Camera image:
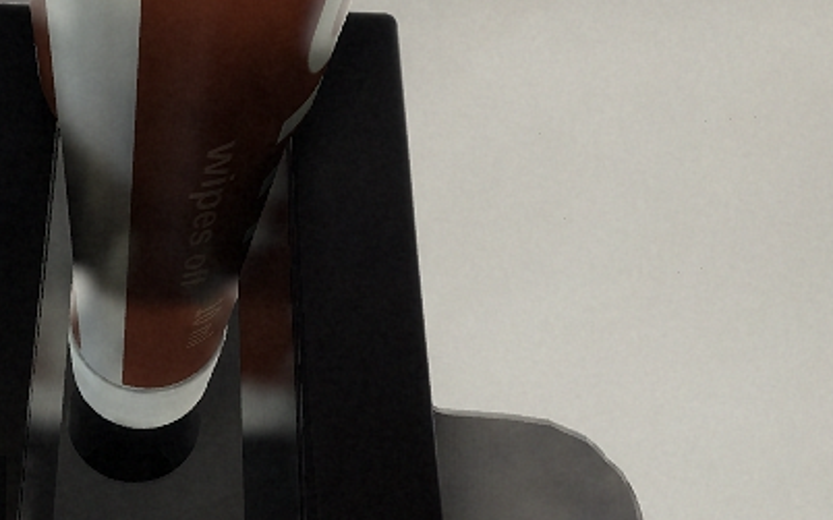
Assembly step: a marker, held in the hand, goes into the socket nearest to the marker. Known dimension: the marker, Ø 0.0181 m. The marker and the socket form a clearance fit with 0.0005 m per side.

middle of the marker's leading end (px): x=141, y=362
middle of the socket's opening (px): x=133, y=417
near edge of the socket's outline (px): x=126, y=482
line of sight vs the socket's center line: 20.0 degrees
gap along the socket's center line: 11.7 mm
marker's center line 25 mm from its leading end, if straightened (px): x=152, y=266
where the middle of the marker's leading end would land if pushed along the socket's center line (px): x=138, y=394

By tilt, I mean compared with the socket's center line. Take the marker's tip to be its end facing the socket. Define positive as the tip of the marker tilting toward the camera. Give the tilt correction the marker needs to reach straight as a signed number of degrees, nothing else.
6.2

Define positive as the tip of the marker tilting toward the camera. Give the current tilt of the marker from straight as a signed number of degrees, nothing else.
-6.2

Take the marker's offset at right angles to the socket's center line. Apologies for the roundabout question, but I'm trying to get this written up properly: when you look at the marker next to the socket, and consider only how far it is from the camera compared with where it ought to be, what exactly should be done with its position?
Move it closer to the camera

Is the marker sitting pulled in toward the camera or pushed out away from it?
Pushed out away from the camera, 3.6 mm.
